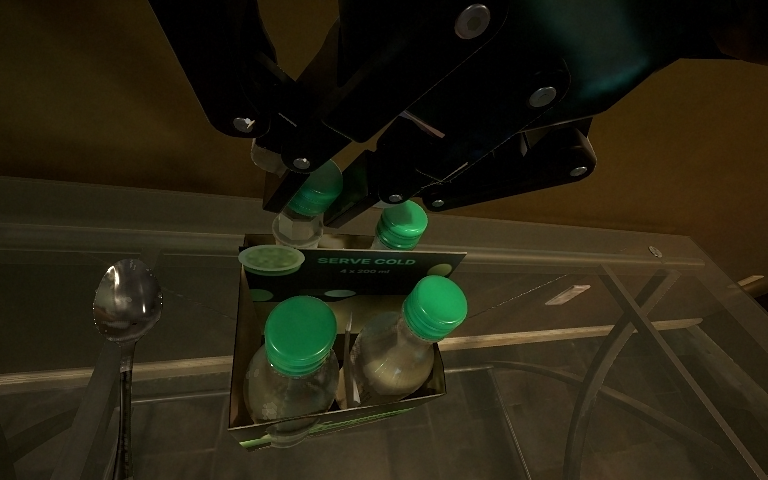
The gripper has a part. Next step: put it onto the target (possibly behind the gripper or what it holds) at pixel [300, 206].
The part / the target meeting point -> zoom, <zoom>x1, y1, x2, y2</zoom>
<zoom>230, 130, 340, 240</zoom>
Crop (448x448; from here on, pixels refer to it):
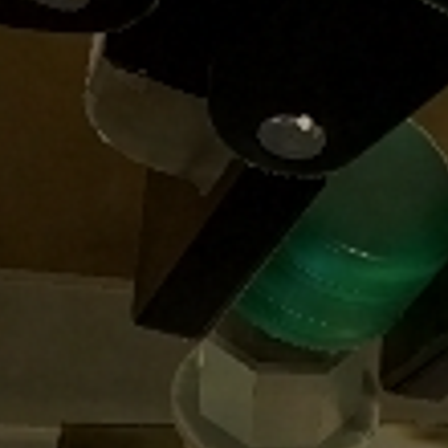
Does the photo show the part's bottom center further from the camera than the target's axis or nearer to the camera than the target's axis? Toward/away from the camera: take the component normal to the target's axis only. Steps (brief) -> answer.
Bottom at (303, 259), target at (286, 313)
Gap along the axis ≈ 6.9 mm
Pushed straight on, it lands at (299, 301)
Its miss has a component of 13.3 px further from the camera
Scale that way ≈ 5.92 px/mm
Offset = 13.3 / 5.92 = 2.2 mm
Answer: Further
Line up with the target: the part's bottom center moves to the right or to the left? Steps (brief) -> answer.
Bottom at (303, 259), target at (286, 313)
Gap along the axis ≈ 6.9 mm
Pushed straight on, it lands at (299, 301)
Its miss has a component of 11.5 px to the right
Scale that way ≈ 8.69 px/mm
Offset = 11.5 / 8.69 = 1.3 mm
Answer: Left
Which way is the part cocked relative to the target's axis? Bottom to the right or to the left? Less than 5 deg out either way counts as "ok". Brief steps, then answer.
Bottom at (303, 259)
10 mm back along its center line: (339, 209)
If it were straight, that would be at (309, 192)
The difference has a component of 31.6 px to the right
At about 9.4 px/mm, that's 31.6 / 9.4 = 3.4 mm
Its rear end leans asin(3.4 / 10) = 20° that way, so its bottom points to the left
Answer: Left
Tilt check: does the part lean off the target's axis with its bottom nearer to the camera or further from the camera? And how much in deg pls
8 deg further
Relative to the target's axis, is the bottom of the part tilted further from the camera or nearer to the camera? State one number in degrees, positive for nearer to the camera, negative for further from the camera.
-8
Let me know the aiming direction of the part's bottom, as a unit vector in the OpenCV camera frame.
[-0.59, 0.44, 0.68]
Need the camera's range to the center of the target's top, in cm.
14.8 cm
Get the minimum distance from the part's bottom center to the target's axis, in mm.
2.6
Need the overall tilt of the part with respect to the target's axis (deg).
21
